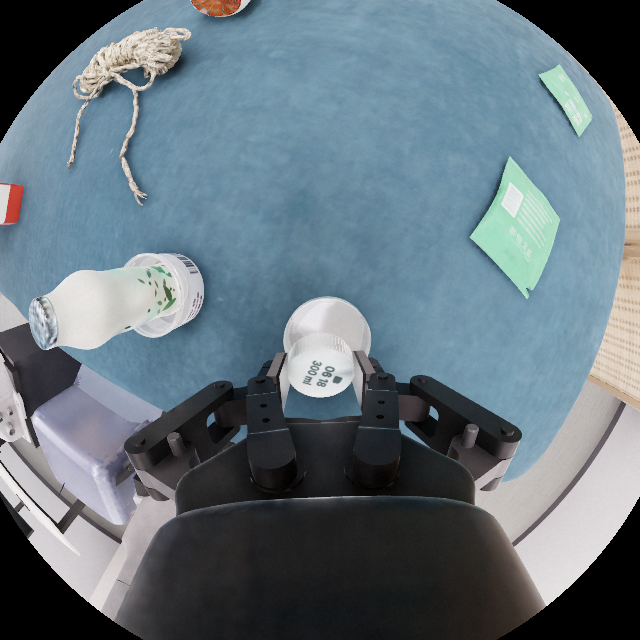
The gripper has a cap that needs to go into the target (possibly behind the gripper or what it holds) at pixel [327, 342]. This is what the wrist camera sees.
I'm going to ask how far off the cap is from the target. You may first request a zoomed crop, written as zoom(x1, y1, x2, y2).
zoom(220, 240, 420, 440)
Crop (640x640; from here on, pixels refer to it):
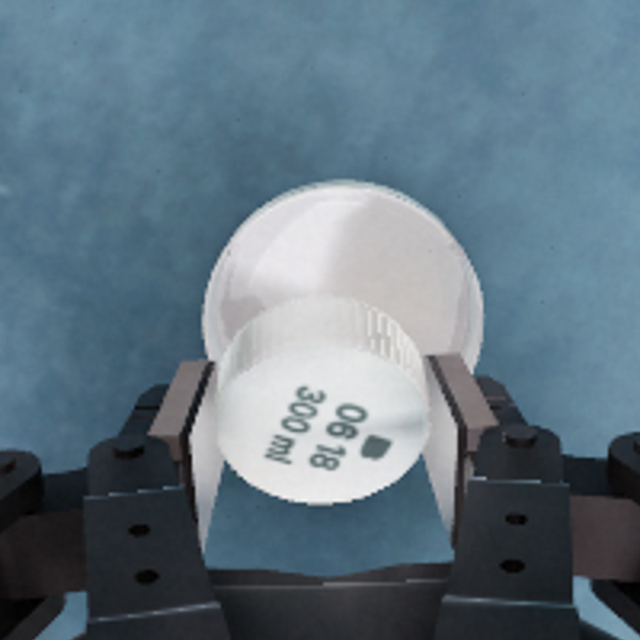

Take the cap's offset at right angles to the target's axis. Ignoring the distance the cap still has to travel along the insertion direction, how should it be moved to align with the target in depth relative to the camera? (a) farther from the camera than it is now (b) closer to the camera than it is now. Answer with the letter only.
b

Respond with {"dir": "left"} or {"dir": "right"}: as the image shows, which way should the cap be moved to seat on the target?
{"dir": "right"}

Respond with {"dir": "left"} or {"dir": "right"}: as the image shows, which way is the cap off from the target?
{"dir": "left"}

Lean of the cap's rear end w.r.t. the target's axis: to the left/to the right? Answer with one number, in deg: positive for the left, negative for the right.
-1

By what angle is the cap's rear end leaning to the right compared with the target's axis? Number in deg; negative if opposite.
1

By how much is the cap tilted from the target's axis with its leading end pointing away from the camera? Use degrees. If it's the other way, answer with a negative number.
-16

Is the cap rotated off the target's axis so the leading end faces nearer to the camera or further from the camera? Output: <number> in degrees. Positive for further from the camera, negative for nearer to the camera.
-16
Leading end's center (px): [321, 376]
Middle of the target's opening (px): [344, 328]
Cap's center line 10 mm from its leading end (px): [322, 407]
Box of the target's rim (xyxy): [207, 192, 479, 450]
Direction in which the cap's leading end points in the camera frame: [-0.02, -0.49, 0.87]
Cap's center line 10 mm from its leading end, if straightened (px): [320, 395]
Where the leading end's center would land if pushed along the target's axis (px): [321, 356]
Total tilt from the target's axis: 16 deg
